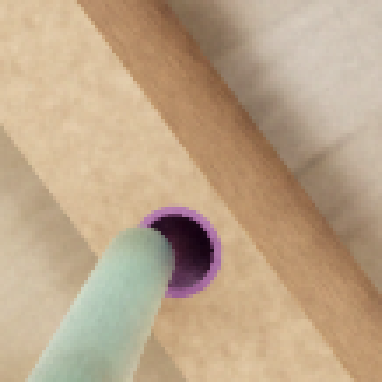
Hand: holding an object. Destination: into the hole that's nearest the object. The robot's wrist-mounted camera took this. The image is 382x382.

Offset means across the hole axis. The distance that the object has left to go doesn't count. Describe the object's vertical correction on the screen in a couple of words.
Move it up
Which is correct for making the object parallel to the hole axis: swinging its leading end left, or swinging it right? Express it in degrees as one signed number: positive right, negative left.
8.4
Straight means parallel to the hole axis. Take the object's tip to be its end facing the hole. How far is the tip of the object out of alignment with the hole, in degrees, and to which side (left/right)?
8.4 degrees, left
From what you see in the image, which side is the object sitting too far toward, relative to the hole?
The left
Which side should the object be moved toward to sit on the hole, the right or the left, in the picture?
right
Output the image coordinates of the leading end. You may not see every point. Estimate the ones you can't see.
(140, 258)
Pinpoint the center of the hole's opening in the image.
(176, 252)
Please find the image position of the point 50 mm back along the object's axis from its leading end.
(97, 344)
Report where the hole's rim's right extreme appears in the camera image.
(213, 253)
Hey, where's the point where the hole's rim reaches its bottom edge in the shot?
(175, 289)
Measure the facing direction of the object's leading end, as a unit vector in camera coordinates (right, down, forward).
[0.11, -0.15, 0.98]
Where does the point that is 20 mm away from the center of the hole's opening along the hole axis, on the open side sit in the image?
(134, 281)
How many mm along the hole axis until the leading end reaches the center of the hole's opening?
Unclear from nearly end-on: probably 0 to 17 mm. A look from the side would help.
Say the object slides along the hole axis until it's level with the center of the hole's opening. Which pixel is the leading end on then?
(142, 257)
